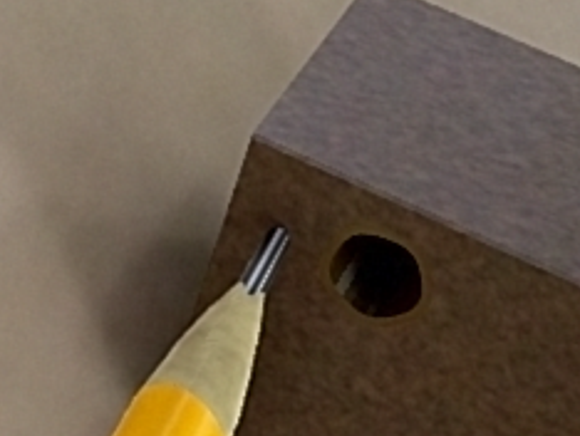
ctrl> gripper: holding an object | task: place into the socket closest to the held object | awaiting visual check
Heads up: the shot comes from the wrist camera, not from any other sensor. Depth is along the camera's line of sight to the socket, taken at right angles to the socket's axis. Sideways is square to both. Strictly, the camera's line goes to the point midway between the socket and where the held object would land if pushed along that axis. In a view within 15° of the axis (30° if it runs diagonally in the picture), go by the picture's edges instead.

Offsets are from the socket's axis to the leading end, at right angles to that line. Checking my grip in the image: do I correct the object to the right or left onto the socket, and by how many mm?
Right, 7.8 mm
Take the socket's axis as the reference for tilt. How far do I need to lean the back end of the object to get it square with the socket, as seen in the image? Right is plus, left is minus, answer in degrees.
-4°
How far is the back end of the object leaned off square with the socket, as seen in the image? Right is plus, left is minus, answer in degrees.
4°
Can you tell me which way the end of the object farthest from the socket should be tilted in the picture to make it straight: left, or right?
Left
